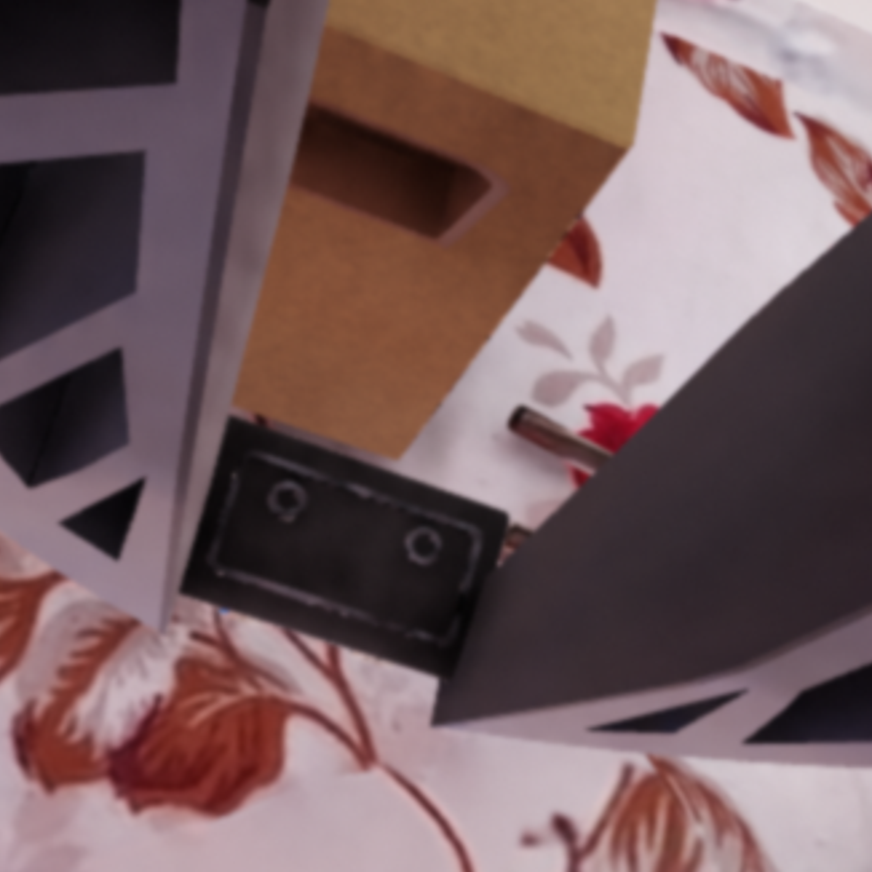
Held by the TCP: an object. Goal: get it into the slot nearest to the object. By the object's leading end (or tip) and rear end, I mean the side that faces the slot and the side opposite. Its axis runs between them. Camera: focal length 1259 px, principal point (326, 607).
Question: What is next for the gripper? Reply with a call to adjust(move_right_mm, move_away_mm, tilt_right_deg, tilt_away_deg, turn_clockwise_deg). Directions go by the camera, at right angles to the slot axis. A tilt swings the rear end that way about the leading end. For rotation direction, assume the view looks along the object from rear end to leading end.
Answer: adjust(-7.7, 3.4, 2, -15, 0)
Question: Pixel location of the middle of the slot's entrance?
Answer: (354, 165)
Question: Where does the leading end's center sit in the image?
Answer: (359, 473)
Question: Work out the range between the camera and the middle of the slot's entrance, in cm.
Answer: 13.5 cm
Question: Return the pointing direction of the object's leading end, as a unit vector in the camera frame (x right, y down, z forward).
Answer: [0.28, -0.95, 0.15]
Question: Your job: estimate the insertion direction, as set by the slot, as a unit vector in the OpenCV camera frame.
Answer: [0.22, -0.89, 0.40]
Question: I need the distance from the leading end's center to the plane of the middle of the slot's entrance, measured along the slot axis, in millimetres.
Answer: 36.4 mm
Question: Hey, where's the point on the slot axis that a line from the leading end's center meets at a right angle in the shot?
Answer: (269, 469)
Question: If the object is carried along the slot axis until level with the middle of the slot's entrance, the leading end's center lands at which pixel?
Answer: (435, 162)
